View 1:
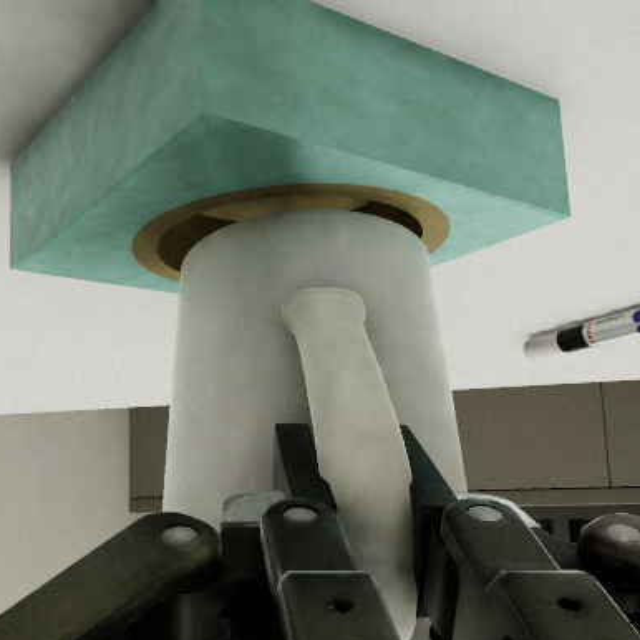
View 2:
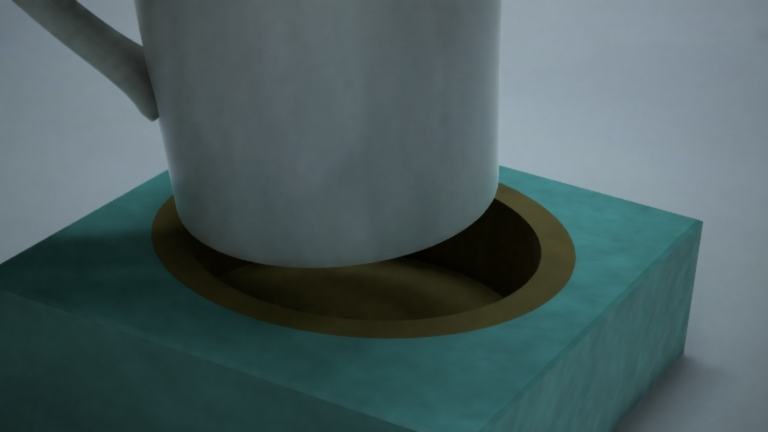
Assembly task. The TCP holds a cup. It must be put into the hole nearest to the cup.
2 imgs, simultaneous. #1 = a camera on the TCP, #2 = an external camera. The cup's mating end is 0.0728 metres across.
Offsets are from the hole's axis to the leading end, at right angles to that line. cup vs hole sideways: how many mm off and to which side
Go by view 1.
4.0 mm, right
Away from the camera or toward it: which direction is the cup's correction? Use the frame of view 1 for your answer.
Away from the camera.
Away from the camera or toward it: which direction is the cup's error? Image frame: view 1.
Toward the camera.
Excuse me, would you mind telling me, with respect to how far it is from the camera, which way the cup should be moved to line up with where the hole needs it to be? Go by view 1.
Farther from the camera
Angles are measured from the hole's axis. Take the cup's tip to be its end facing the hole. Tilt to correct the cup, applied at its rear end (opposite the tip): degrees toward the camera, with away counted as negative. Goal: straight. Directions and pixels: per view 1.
-8.1°
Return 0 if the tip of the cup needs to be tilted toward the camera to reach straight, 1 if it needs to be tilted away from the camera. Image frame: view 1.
0
